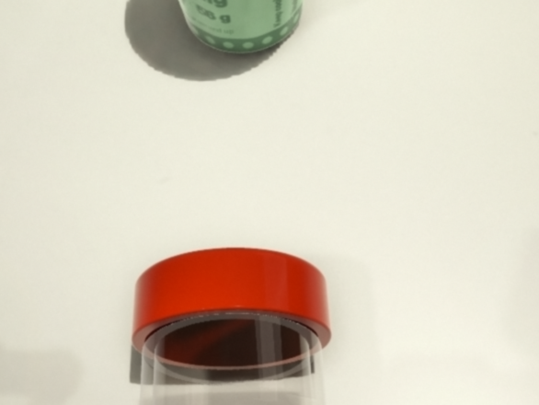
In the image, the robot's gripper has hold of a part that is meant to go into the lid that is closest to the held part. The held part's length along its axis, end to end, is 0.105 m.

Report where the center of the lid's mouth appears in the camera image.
[231, 341]
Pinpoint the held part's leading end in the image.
[231, 351]
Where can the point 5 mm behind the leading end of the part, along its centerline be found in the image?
[232, 373]
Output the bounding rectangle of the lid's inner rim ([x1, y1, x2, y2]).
[144, 313, 318, 365]
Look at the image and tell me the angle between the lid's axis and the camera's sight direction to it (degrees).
73°
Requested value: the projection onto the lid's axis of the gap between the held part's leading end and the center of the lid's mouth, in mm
4 mm
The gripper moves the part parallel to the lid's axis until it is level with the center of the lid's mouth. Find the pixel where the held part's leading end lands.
[231, 333]
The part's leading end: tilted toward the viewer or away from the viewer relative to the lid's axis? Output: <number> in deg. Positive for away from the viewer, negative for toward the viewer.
+7
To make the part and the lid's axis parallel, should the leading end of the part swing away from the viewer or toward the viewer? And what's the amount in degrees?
toward, 7°
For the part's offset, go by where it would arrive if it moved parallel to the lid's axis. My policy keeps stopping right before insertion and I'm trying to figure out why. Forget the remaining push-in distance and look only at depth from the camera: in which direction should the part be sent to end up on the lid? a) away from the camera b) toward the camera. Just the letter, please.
a
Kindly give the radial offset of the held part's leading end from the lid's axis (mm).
6 mm
